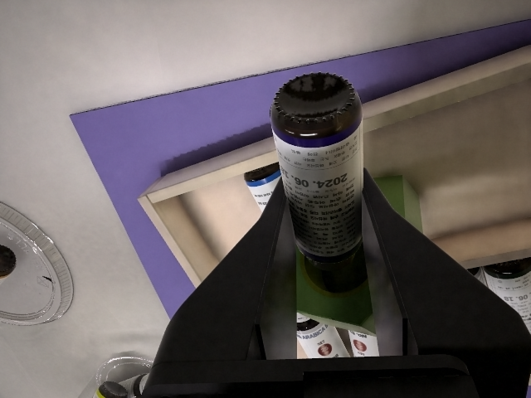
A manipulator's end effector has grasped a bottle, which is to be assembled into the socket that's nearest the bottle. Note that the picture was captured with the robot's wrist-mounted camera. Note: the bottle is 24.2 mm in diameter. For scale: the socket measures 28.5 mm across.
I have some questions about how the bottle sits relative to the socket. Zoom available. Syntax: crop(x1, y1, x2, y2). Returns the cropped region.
crop(140, 98, 440, 398)
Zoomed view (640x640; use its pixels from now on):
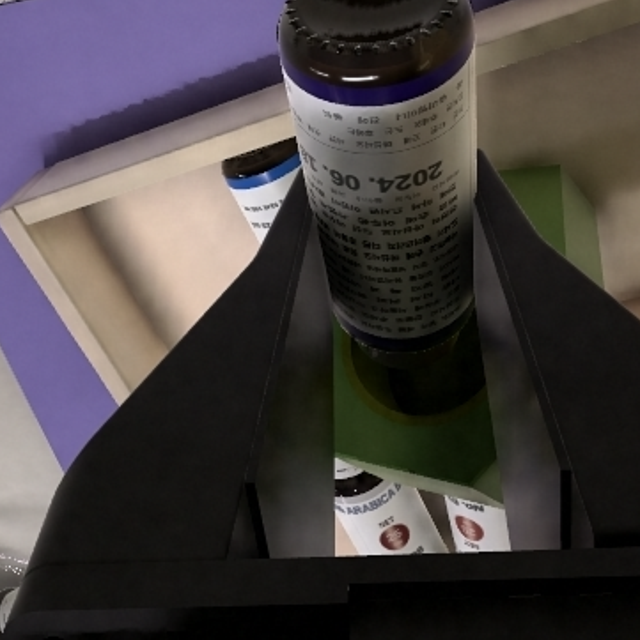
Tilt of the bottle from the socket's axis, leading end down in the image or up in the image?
down
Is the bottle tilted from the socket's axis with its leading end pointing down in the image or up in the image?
down
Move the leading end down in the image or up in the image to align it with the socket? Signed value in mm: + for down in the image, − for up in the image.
0
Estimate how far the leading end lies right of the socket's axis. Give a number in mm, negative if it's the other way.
-1
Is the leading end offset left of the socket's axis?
yes
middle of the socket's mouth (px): x=424, y=335
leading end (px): x=406, y=323
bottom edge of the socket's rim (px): x=430, y=415
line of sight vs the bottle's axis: 34°
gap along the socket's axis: 7 mm
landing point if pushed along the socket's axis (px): x=419, y=334
